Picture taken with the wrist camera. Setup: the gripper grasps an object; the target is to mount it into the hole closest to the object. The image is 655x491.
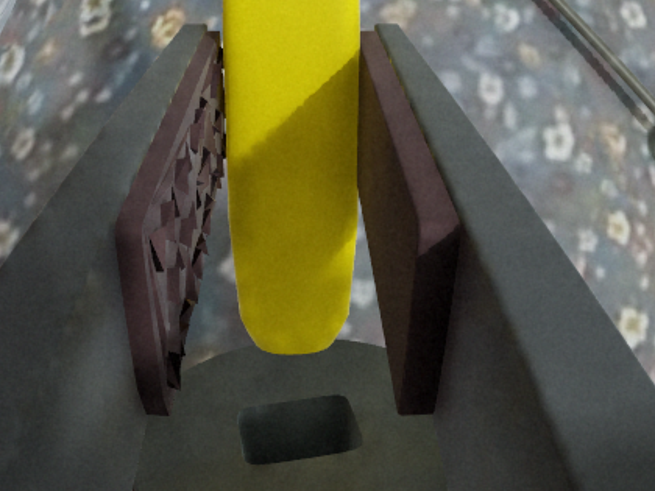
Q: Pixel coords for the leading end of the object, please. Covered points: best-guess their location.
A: (293, 336)

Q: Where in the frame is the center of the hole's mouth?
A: (298, 428)

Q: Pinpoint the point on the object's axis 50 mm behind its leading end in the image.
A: (290, 32)

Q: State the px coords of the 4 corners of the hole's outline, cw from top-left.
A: (235, 408), (345, 392), (367, 448), (243, 467)

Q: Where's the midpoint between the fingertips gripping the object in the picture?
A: (290, 92)

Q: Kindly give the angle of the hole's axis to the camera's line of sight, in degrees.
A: 50°

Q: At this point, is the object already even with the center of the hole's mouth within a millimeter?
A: no

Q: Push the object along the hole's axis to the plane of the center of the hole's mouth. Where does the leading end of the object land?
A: (300, 409)

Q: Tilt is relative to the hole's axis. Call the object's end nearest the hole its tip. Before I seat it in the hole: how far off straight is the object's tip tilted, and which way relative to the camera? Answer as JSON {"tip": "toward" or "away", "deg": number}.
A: {"tip": "away", "deg": 4}

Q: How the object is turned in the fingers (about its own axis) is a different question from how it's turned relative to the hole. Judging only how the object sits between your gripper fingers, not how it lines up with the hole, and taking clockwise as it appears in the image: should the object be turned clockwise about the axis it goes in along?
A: Yes

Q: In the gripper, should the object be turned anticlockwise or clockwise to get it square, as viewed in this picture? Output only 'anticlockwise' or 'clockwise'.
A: clockwise

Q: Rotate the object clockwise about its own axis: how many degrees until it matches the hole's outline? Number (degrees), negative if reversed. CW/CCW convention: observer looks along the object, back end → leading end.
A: -6

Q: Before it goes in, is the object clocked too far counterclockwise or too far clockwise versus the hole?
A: clockwise

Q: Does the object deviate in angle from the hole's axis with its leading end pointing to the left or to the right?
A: left

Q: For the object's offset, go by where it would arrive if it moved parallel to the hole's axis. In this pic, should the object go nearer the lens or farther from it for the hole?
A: Nearer

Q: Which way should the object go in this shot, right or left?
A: It should go left.

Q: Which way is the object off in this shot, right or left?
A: It's off to the right.

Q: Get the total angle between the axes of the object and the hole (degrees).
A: 5°
